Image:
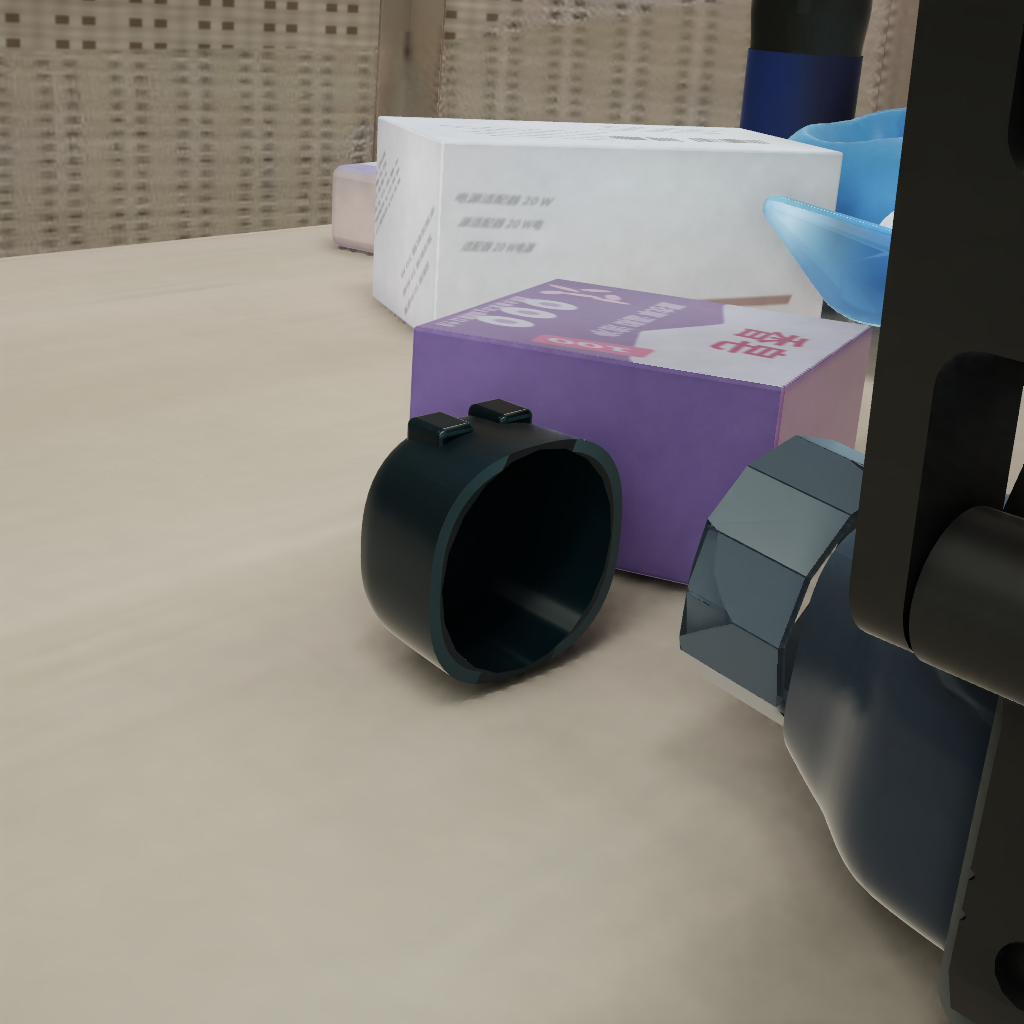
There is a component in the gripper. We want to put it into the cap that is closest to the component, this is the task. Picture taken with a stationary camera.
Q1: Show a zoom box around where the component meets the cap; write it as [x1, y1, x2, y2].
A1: [340, 110, 960, 730]
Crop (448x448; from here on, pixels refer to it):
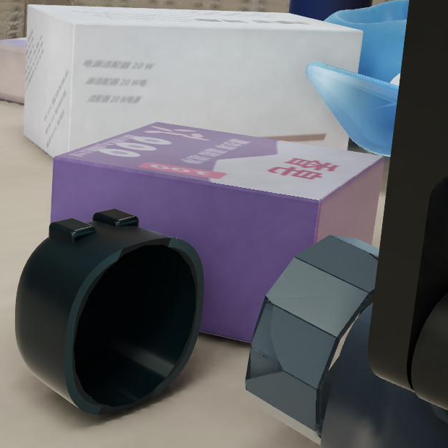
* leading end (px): [308, 324]
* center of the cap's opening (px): [138, 326]
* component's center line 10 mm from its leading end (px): [352, 347]
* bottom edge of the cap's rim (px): [104, 405]
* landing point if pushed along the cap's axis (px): [168, 268]
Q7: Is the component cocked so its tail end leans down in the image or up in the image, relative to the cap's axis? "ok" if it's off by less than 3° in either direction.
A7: down
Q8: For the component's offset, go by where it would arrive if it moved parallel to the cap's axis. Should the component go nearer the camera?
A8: Yes
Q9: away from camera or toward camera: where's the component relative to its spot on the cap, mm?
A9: away from camera, 1.4 mm
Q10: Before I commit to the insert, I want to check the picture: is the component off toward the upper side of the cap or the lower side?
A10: It's off toward the upper side in the picture.
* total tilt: 5°
